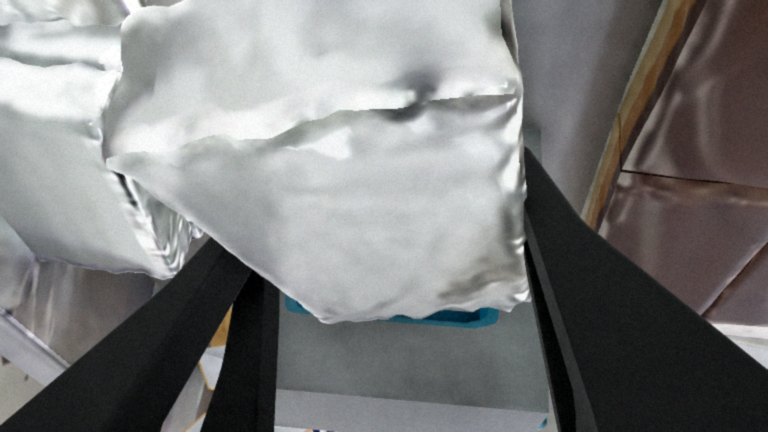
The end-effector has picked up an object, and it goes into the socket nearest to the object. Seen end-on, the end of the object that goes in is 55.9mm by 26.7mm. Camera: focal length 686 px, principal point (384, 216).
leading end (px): (422, 273)
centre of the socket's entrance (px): (393, 272)
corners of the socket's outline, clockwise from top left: (306, 224), (489, 238), (487, 324), (292, 308)
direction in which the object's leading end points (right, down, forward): [0.20, 0.36, 0.91]
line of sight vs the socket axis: 26 degrees
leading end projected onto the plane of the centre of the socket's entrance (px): (420, 310)
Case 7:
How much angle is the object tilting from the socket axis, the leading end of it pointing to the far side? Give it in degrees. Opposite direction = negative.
10
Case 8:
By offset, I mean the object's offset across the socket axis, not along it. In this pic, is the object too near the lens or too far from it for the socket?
Too near
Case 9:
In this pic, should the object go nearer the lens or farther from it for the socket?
Farther
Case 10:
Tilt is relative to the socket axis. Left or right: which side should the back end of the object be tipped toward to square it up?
Right
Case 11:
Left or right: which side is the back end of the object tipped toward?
Left
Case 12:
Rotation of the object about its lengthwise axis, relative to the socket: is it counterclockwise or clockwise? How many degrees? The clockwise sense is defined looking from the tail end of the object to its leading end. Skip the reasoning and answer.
7 degrees counterclockwise
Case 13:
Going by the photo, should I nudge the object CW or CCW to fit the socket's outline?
Nudge it 7° CW.
